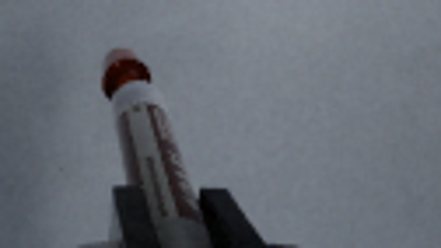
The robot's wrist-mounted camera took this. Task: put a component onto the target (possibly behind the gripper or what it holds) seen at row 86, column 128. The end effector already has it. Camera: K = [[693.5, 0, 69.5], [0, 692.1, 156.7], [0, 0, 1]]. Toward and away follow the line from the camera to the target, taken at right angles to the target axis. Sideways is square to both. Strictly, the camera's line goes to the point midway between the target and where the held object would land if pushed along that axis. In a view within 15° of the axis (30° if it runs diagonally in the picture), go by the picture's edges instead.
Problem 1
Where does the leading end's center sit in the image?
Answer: [136, 104]
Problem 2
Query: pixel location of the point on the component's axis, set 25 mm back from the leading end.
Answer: [145, 138]
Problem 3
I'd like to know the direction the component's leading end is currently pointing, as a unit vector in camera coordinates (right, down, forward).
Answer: [-0.03, -0.49, 0.87]
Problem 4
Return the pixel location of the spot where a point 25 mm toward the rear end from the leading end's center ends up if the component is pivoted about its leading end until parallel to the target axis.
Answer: [147, 131]
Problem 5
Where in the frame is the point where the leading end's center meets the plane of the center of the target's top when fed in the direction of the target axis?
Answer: [129, 85]
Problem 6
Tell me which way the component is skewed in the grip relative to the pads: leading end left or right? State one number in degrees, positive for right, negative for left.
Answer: 0.3
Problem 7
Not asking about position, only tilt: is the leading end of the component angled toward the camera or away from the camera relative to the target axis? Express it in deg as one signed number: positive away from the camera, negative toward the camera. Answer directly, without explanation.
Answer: -4.9
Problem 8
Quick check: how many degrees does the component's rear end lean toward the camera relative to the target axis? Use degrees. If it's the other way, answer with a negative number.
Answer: -4.9
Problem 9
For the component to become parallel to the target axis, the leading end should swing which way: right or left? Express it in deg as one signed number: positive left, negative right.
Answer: 2.7
